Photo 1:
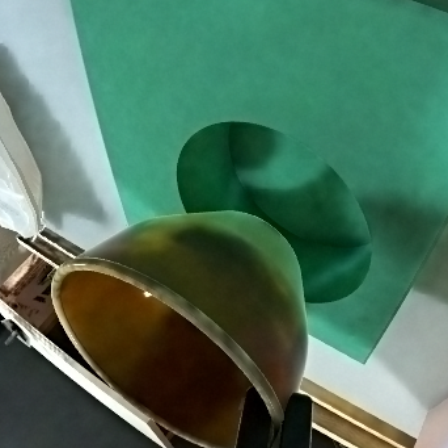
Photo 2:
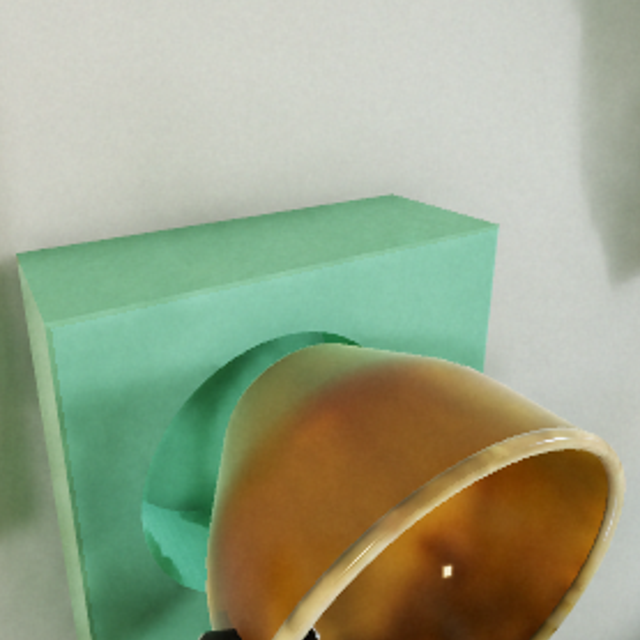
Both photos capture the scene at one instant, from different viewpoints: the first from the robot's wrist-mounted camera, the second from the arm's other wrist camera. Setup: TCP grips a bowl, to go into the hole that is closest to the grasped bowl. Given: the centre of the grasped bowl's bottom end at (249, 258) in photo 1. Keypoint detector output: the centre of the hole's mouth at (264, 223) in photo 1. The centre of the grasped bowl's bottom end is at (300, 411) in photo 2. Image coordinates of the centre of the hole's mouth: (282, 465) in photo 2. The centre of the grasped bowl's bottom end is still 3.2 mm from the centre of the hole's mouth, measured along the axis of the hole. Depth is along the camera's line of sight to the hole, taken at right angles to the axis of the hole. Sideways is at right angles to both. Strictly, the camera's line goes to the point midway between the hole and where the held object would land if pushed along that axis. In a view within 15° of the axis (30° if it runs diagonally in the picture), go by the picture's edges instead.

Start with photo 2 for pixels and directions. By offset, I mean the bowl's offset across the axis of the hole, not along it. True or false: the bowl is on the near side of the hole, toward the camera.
True

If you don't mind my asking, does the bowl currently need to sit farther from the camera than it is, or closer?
farther

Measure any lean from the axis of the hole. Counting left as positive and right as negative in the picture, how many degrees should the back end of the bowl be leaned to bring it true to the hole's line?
-7.2°

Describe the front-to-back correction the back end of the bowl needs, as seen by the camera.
Leaning toward the camera

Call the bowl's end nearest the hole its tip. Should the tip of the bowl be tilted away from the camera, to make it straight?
Yes

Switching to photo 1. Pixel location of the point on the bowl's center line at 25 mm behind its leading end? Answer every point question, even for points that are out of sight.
(207, 309)

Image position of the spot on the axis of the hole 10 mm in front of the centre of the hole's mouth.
(246, 244)

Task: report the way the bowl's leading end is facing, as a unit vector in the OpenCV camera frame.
[0.48, -0.67, 0.57]

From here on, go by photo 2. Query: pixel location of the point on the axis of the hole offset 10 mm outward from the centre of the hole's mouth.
(305, 491)

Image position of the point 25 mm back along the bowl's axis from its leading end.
(363, 496)

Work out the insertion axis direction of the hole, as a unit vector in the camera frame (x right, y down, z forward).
[-0.51, -0.25, 0.82]

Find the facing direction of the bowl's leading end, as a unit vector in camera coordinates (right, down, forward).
[-0.46, -0.40, 0.80]

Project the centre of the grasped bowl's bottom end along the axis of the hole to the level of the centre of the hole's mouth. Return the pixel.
(292, 404)

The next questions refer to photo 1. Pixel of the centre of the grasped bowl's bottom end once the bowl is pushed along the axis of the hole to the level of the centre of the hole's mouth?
(255, 252)
